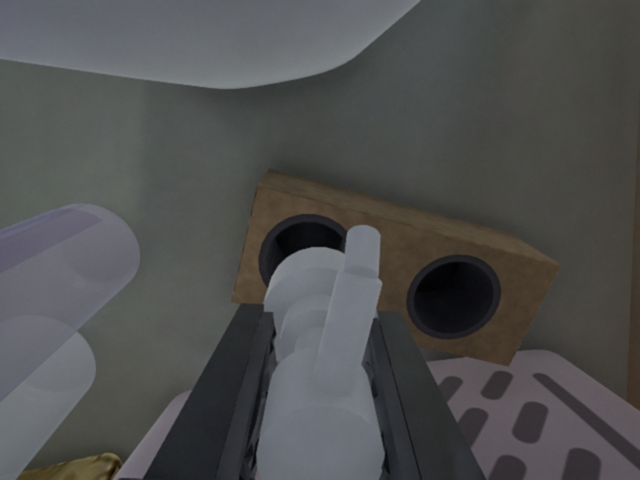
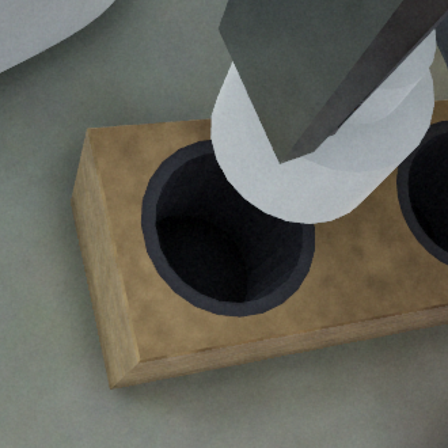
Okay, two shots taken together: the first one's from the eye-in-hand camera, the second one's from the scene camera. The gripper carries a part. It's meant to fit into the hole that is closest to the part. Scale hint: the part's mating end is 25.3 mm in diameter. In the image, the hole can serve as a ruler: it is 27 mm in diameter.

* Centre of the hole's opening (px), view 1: (308, 262)
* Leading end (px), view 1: (318, 294)
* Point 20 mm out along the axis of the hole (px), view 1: (307, 291)
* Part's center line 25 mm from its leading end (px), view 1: (320, 343)
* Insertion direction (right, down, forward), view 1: [-0.02, -0.32, 0.95]
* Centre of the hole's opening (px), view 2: (231, 226)
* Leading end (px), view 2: (296, 142)
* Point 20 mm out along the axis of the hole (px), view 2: (271, 179)
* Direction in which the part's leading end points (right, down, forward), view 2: [-0.24, 0.25, 0.94]
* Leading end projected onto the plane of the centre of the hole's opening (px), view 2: (239, 209)
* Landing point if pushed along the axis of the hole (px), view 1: (317, 256)
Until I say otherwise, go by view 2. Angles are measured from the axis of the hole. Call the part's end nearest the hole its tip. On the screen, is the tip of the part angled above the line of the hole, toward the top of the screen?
No
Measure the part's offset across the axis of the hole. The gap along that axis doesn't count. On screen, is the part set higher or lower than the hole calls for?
higher
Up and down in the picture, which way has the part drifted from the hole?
Up
